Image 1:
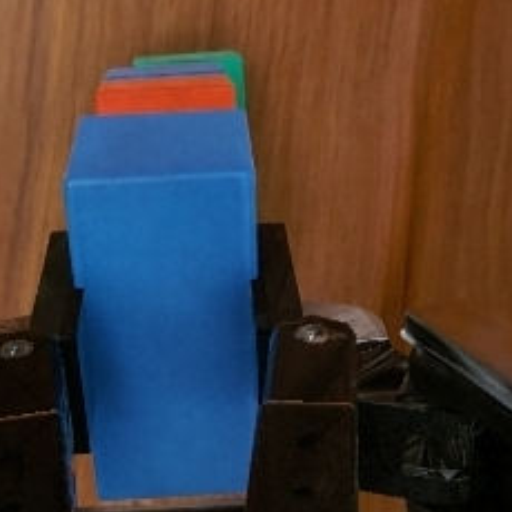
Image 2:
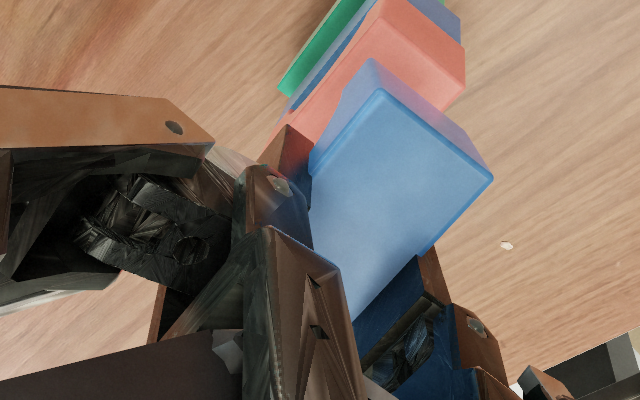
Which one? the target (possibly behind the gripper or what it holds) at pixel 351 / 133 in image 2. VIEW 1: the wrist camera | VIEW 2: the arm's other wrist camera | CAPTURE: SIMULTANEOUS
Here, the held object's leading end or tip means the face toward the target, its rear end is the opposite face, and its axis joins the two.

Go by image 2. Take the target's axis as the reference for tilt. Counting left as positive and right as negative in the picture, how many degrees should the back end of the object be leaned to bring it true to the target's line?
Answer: 6°
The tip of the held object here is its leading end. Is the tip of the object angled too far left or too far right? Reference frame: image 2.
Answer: Too far left
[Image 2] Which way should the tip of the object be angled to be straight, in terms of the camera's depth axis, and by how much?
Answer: Toward the camera, 11°
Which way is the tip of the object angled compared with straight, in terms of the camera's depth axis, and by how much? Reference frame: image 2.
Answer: Away from the camera, 11°
